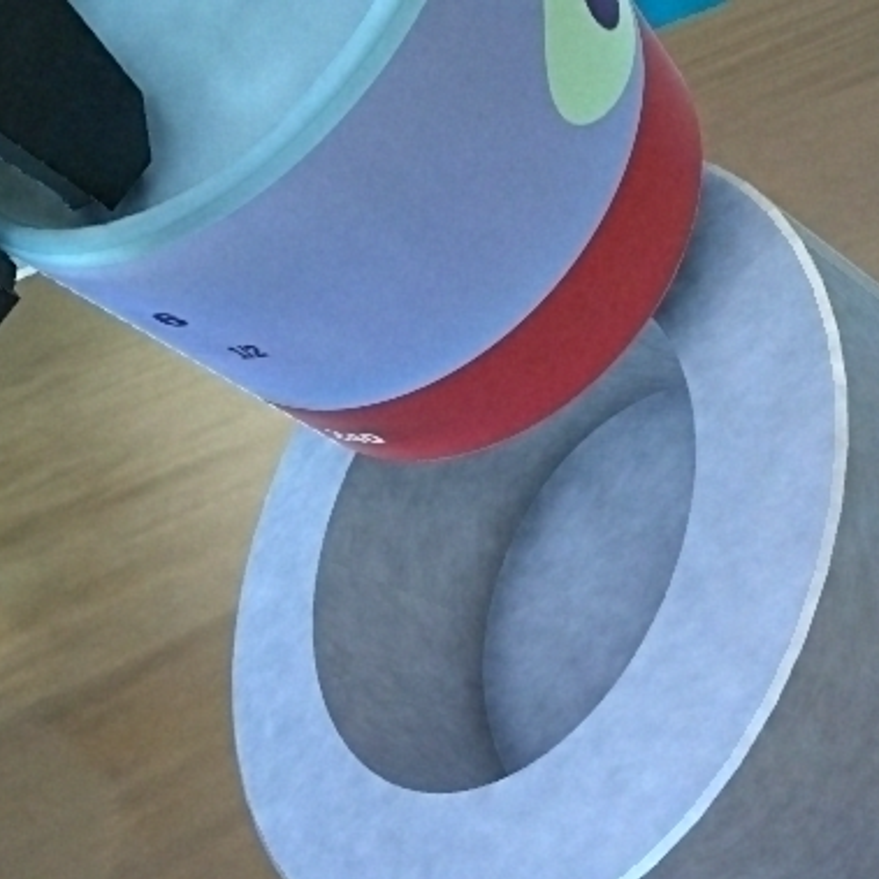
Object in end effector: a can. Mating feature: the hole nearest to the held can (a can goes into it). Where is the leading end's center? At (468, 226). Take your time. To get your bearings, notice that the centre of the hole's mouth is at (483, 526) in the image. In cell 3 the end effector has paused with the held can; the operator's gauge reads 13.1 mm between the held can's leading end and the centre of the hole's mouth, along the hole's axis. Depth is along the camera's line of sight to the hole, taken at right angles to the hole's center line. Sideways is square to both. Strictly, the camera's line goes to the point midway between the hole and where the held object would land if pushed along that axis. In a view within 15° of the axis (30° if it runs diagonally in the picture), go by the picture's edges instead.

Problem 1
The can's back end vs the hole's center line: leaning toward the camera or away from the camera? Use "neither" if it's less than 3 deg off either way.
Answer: Toward
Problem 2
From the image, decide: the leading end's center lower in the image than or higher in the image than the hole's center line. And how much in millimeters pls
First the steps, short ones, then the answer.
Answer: Leading end at (468, 226), hole at (483, 526)
Gap along the axis ≈ 13.1 mm
Pushed straight in, it lands at (540, 271)
Its miss has a component of 251.0 px up in the image
Scale that way ≈ 7.91 px/mm
Offset = 251.0 / 7.91 = 31.7 mm
=> Higher, 31.7 mm
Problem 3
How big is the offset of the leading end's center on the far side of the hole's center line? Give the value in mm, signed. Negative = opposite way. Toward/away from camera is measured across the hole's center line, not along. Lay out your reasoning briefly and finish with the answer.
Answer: Leading end at (468, 226), hole at (483, 526)
Gap along the axis ≈ 13.1 mm
Pushed straight in, it lands at (540, 271)
Its miss has a component of 71.2 px away from the camera
Scale that way ≈ 4.81 px/mm
Offset = 71.2 / 4.81 = 14.8 mm
=> 14.8
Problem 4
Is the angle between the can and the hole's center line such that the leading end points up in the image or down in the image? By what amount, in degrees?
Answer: Down, 6 deg
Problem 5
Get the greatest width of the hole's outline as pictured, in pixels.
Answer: 540 px
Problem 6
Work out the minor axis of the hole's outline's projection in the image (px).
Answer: 339 px
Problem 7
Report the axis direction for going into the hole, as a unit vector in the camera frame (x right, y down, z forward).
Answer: [0.71, 0.35, 0.61]
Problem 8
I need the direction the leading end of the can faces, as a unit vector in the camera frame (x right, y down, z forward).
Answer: [0.51, 0.36, 0.78]
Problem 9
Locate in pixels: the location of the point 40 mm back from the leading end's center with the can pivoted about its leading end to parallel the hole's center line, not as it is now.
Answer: (205, 62)
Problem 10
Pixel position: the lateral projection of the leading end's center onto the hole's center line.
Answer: (404, 490)
